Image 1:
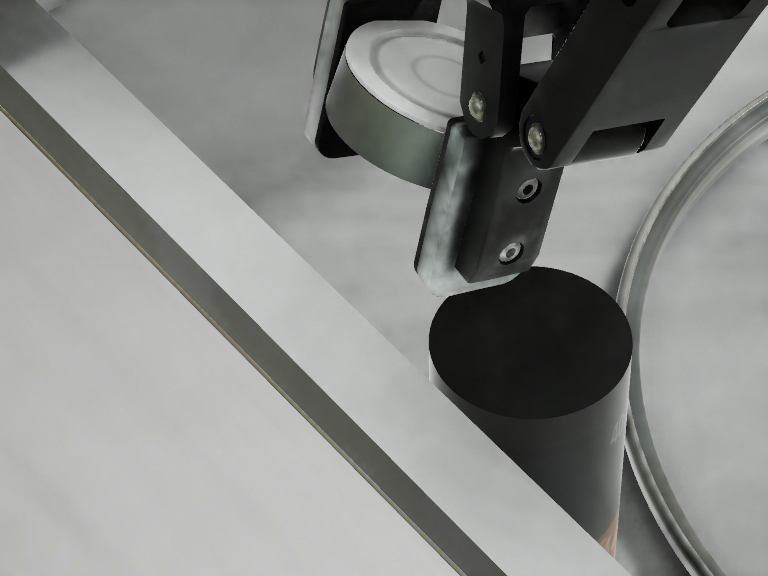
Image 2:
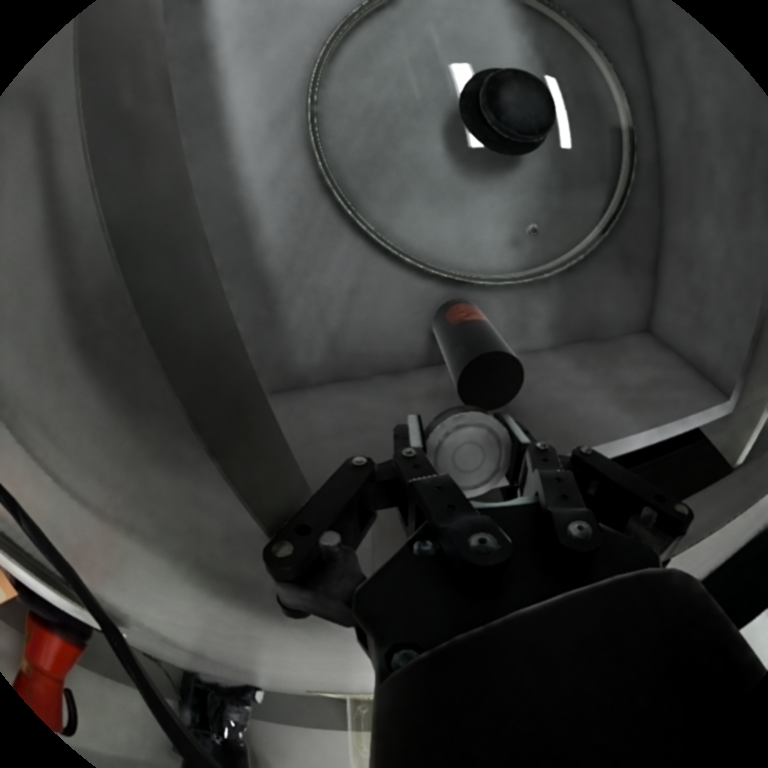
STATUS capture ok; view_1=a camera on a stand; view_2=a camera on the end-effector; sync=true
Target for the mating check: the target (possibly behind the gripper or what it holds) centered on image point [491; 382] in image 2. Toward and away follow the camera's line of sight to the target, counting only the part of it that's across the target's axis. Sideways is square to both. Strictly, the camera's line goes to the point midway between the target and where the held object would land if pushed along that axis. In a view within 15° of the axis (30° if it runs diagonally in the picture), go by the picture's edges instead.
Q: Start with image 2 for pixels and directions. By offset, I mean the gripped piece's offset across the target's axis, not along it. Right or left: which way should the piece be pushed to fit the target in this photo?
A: It should be pushed to the right.

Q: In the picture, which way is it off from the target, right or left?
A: left

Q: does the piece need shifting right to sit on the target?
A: yes

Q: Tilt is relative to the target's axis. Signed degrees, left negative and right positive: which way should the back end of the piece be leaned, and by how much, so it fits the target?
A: -8°

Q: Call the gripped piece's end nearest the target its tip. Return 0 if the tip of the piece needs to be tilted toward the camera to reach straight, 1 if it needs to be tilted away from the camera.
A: 0

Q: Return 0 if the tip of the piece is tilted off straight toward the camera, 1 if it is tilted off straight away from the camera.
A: 1

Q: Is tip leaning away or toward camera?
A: away
